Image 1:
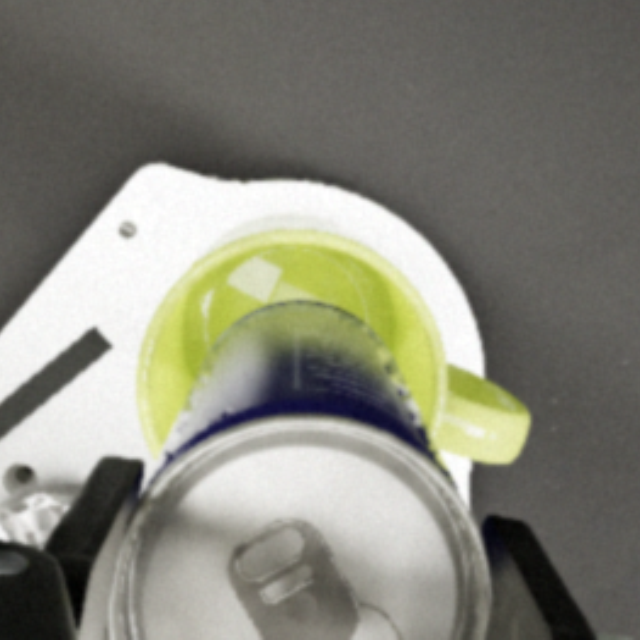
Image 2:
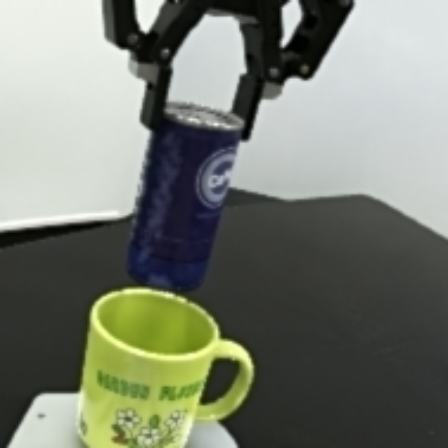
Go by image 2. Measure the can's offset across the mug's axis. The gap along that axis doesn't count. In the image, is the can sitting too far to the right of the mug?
No
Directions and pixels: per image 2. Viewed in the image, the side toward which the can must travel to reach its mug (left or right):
Right
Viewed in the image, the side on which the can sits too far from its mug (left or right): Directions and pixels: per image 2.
Left
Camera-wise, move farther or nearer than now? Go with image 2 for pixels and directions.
Nearer
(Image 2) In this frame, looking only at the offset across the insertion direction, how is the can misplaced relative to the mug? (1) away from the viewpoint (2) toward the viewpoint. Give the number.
1
